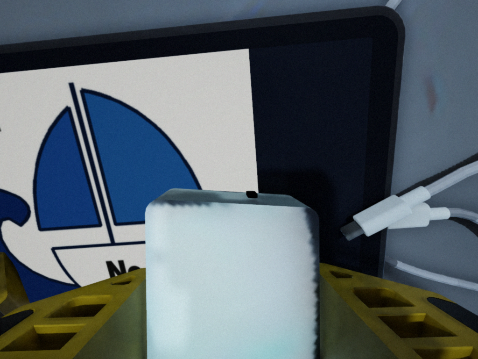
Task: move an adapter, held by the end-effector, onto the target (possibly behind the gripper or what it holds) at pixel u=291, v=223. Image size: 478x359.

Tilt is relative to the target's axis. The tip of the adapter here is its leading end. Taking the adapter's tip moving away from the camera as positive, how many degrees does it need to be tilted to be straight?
-11.0°

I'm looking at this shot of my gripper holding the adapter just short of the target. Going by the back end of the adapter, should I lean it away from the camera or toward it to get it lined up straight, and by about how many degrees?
Away from the camera, 11.0°

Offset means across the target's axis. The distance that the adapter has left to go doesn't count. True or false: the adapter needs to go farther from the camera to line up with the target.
False

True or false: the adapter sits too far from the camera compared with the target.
True

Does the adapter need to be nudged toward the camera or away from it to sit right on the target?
Toward it

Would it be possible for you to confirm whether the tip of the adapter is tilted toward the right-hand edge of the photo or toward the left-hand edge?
It is tilted toward the left-hand edge.

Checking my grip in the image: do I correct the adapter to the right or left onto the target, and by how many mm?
Right, 26.4 mm

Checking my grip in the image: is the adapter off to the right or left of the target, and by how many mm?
Left, 26.4 mm

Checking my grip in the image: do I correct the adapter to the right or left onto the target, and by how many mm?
Right, 26.4 mm

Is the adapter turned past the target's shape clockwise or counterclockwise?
clockwise

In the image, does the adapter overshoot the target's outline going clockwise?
Yes.
